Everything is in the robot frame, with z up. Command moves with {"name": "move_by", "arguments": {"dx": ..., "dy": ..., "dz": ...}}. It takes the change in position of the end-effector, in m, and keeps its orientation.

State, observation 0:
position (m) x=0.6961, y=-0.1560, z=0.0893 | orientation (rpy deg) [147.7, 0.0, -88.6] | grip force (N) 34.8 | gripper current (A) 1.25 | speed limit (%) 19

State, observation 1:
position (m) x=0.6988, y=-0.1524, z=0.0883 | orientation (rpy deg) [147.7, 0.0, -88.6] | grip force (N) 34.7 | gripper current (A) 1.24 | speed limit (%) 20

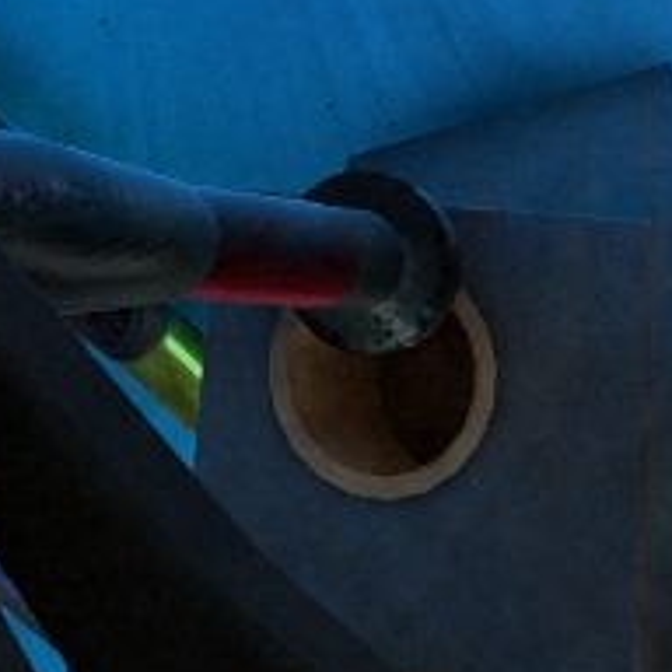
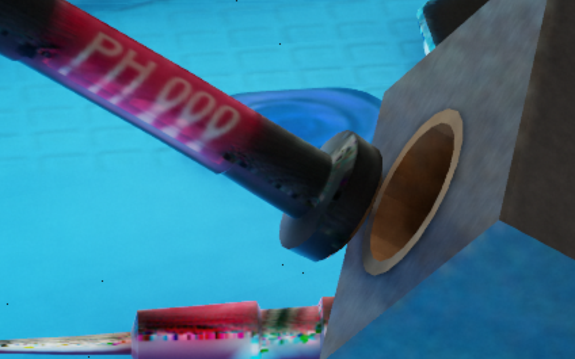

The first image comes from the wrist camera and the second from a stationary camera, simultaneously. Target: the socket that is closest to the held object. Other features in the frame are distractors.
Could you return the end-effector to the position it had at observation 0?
{"name": "move_by", "arguments": {"dx": -0.0027, "dy": -0.0036, "dz": 0.0010}}
